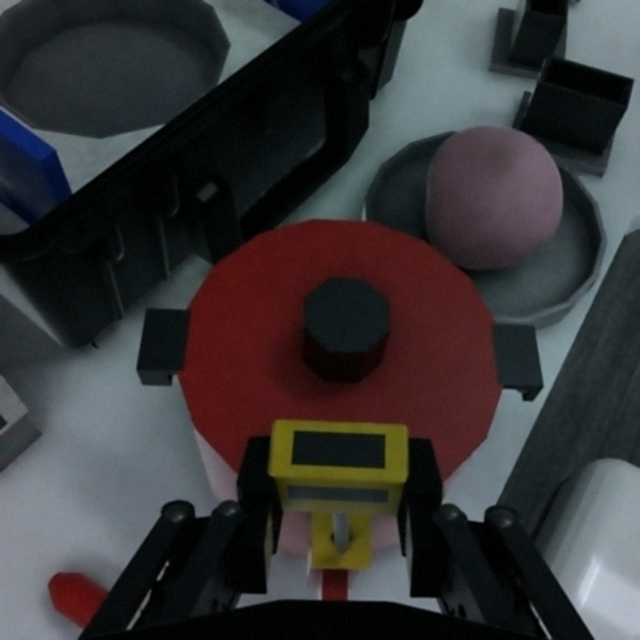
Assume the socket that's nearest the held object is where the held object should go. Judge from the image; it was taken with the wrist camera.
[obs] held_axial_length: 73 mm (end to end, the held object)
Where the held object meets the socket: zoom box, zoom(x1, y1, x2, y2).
zoom(290, 500, 400, 610)
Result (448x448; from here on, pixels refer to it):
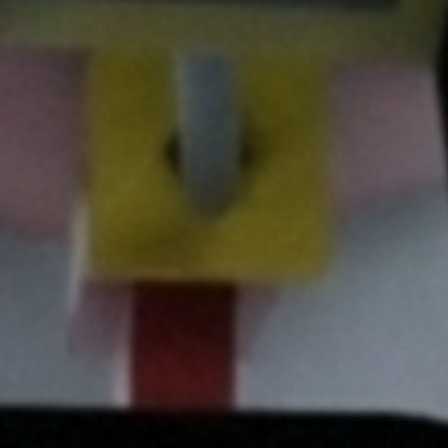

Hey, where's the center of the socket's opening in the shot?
(209, 149)

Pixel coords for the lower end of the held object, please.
(212, 210)

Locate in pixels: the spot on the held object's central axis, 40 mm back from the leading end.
(205, 16)

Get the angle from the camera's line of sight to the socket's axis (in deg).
14°

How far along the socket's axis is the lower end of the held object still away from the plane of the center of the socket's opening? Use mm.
Can't tell exactly from nearly end-on: roughly 0 to 6 mm. A look from the side would help.

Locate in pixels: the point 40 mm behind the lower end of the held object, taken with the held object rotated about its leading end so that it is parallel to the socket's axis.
(259, 63)

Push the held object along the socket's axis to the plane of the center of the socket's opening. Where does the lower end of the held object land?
(210, 215)

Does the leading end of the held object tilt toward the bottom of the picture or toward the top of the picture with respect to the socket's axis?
Down

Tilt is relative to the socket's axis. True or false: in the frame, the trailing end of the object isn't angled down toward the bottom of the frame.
True

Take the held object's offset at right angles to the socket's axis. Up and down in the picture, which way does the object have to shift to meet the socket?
Up

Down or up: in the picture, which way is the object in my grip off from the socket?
down
